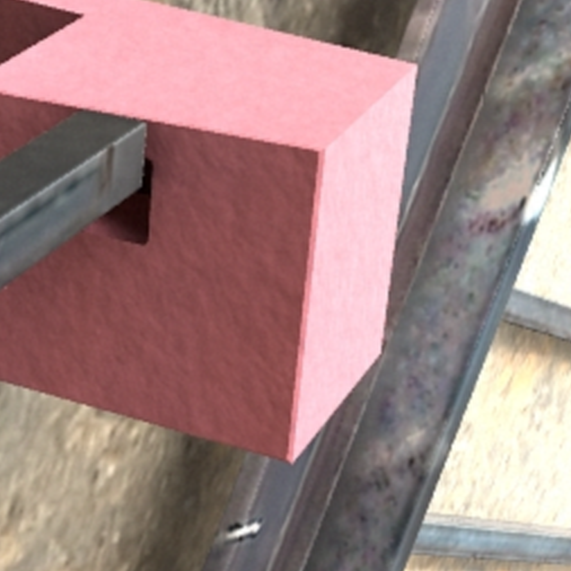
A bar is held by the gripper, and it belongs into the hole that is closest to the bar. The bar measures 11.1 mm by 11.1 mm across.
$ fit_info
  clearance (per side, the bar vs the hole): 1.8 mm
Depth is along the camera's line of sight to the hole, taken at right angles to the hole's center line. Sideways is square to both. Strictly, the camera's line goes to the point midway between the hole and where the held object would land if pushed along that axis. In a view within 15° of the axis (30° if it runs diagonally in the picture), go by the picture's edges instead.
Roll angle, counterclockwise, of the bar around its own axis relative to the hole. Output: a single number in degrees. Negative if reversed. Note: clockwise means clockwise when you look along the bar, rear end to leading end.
-1
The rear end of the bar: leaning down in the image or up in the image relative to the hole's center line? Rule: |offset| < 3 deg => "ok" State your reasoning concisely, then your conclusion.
Leading end at x=112, y=147
20 mm back along its center line: x=51, y=188
If it were straight, that would be at x=52, y=191
The difference has a component of 2.8 px up in the image
At about 6.91 px/mm, that's 2.8 / 6.91 = 0.4 mm
Its rear end leans asin(0.4 / 20) = 1° that way, so its leading end points down in the image
Final answer: ok
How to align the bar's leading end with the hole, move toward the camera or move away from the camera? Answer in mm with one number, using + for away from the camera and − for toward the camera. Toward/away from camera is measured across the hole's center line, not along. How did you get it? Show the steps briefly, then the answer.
Leading end at x=112, y=147, hole at x=106, y=194
Gap along the axis ≈ 1.7 mm
Pushed straight in, it lands at x=117, y=144
Its miss has a component of 38.6 px toward the camera
Scale that way ≈ 5.57 px/mm
Offset = 38.6 / 5.57 = 6.9 mm
Final answer: 6.9
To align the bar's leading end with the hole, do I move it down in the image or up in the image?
down
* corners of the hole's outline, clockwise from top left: x=66, y=142, x=153, y=159, x=148, y=246, x=63, y=227
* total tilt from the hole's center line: 1 deg
